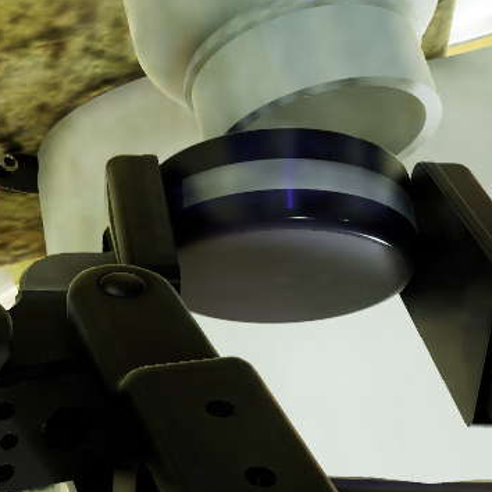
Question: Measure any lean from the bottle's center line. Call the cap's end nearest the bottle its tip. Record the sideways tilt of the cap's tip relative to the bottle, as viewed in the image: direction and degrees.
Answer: Right, 11°
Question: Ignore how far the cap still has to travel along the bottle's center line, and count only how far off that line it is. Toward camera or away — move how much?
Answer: 1 mm toward the camera.
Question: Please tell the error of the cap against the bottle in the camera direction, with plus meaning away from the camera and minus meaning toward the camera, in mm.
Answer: +1 mm
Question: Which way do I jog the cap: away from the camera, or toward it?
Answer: toward
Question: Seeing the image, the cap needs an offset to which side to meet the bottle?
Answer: The right
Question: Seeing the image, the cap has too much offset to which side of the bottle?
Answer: The left
